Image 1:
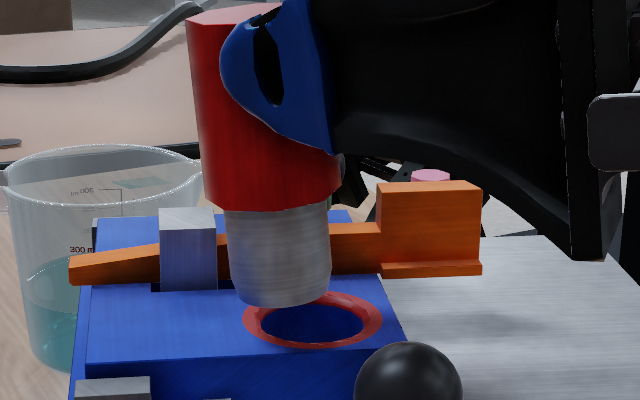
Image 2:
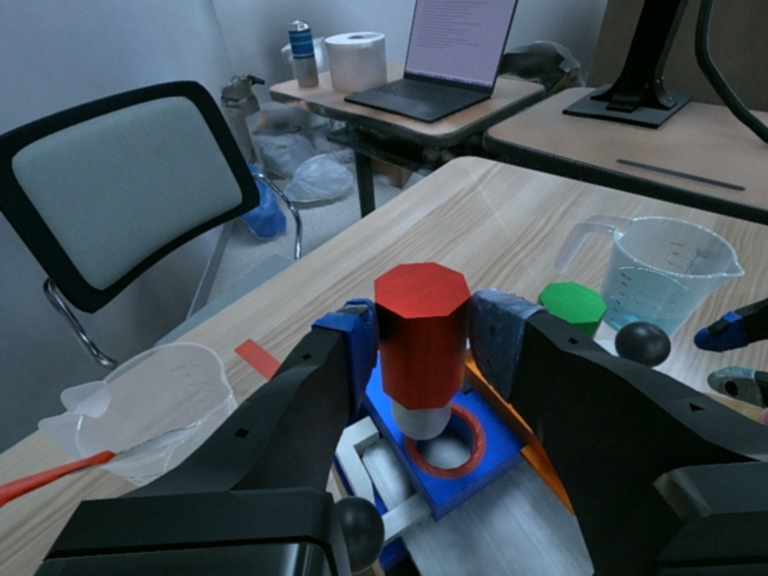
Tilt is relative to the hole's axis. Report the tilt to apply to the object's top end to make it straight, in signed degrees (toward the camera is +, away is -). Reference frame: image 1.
+3°
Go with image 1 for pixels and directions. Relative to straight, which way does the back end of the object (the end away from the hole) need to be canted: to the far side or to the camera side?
Camera side
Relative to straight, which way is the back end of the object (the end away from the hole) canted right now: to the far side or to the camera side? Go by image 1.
Far side
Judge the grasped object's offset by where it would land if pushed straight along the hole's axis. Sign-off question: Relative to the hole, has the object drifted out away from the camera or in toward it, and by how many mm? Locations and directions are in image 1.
In toward the camera, 7.2 mm
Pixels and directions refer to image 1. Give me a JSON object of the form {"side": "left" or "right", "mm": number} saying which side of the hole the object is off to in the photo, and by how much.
{"side": "left", "mm": 6.7}
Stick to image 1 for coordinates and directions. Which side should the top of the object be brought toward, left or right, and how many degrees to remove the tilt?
Right, 5°
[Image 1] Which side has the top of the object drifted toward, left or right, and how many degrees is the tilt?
Left, 5°
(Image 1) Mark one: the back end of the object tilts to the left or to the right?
left
